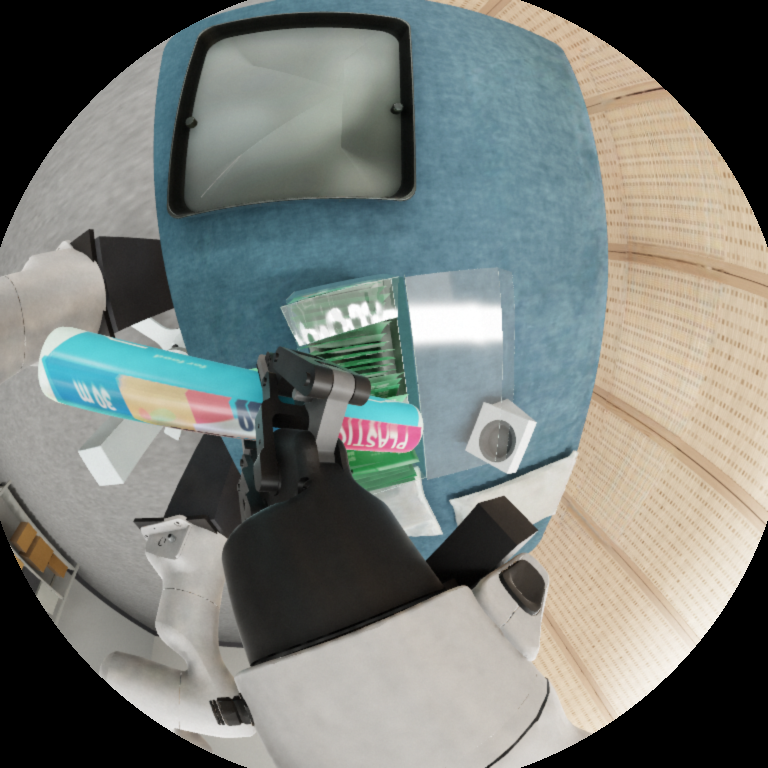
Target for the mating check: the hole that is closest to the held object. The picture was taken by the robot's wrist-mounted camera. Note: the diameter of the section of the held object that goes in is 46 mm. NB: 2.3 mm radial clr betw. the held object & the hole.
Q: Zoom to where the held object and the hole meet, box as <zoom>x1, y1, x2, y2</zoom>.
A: <zoom>320, 250, 610, 540</zoom>
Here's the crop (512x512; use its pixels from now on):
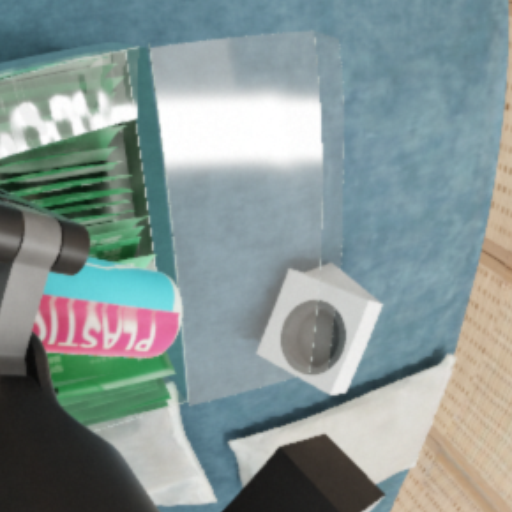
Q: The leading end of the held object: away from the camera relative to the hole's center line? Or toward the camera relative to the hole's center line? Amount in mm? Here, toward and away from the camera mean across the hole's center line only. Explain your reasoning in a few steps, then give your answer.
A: Leading end at [152, 314], hole at [312, 337]
Gap along the axis ≈ 190.2 mm
Pushed straight in, it lands at [318, 334]
Its miss has a component of 5.9 px toward the camera
Scale that way ≈ 1.05 px/mm
Offset = 5.9 / 1.05 = 5.6 mm
Answer: Toward, 5.6 mm
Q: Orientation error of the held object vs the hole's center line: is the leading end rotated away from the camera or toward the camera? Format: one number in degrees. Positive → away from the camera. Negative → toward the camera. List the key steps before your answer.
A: Leading end at [152, 314]
50 mm back along its center line: [75, 304]
If it were straight, that would be at [75, 303]
The difference has a component of 0.4 px toward the camera
At about 1.22 px/mm, that's 0.4 / 1.22 = 0.3 mm
Its tail end leans asin(0.3 / 50) = 0° that way
Answer: 0
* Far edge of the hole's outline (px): [286, 334]
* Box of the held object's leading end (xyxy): [124, 272, 184, 356]
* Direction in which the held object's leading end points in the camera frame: [0.77, 0.19, 0.61]
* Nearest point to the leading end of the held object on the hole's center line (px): [144, 318]
